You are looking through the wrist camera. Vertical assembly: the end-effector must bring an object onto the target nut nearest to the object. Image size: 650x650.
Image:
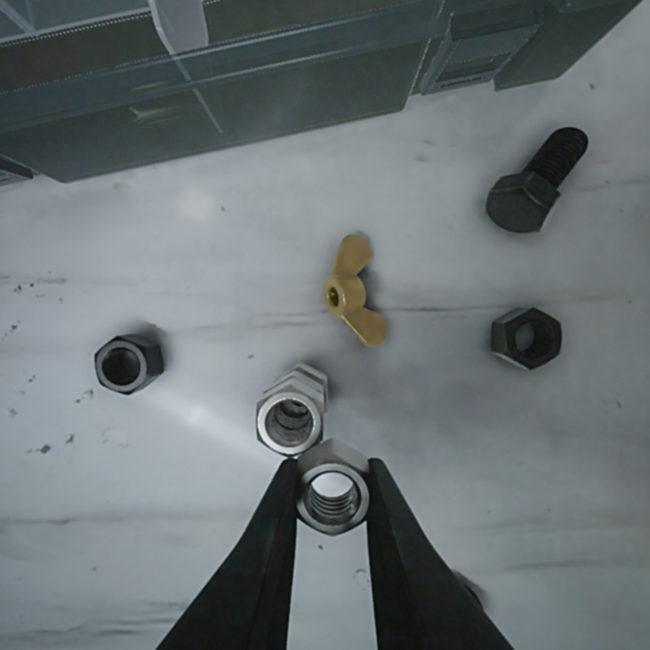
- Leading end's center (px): (332, 474)
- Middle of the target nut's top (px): (288, 423)
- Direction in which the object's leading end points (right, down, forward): [0.03, -0.10, 1.00]
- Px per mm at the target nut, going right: 2.9

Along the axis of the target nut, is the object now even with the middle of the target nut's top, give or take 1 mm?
No
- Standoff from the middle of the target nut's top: 4.2 mm
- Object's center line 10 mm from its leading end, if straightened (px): (332, 492)
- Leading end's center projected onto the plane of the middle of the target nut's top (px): (332, 467)

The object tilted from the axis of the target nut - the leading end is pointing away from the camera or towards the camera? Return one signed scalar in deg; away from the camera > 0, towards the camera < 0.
-2

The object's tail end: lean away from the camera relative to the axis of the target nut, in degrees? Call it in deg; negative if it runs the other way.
2

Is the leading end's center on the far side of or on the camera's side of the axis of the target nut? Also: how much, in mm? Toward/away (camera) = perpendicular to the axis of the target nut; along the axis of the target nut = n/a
13.3 mm to the far side

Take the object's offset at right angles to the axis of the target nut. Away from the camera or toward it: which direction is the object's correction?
Toward the camera.

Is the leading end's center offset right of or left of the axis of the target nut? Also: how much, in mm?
17.2 mm right

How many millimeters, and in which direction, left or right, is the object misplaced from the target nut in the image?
17.2 mm, right

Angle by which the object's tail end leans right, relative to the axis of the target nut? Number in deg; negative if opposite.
0
